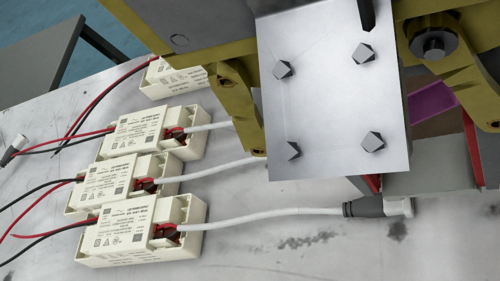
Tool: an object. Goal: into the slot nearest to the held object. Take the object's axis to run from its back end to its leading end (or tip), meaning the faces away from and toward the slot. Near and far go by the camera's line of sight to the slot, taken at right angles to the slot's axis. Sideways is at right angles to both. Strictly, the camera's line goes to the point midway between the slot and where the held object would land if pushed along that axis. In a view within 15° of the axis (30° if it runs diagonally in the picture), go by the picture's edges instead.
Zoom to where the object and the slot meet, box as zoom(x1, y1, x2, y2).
zoom(310, 70, 490, 250)
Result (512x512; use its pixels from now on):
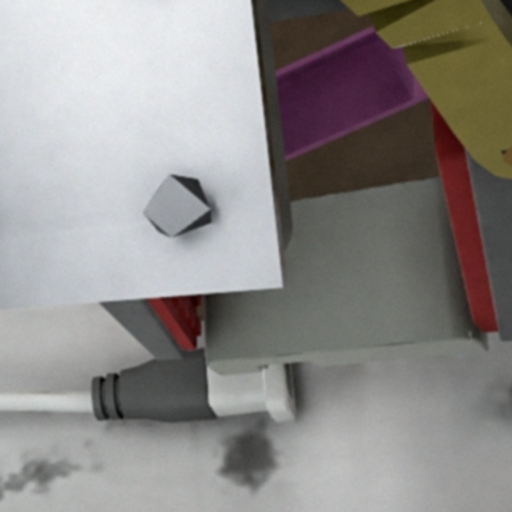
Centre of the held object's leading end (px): (336, 213)
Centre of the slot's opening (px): (285, 115)
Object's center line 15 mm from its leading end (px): (342, 303)
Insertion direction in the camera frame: [-0.15, -0.77, 0.63]
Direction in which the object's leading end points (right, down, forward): [0.07, -0.93, 0.36]
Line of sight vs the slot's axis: 54°
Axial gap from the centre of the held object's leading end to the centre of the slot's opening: 22.0 mm
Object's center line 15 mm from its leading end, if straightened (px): (374, 289)
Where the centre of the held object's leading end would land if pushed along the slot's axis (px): (285, 113)
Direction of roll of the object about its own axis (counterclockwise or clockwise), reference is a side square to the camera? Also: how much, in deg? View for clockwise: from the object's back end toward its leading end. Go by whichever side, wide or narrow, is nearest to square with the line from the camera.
16° counterclockwise
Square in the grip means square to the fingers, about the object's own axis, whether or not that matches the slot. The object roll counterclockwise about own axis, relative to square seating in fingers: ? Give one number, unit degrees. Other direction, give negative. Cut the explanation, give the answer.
9
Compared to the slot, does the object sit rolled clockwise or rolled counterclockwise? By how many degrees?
8° counterclockwise
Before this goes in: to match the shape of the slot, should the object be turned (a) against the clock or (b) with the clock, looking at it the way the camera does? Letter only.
b
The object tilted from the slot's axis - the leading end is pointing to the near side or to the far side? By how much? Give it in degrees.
10° to the near side
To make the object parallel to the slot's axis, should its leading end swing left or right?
Left
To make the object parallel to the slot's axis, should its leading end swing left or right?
Left
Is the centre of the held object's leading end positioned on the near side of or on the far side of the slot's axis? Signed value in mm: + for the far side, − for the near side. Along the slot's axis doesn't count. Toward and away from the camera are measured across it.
-0.5
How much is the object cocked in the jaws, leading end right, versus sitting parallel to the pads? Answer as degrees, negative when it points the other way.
0
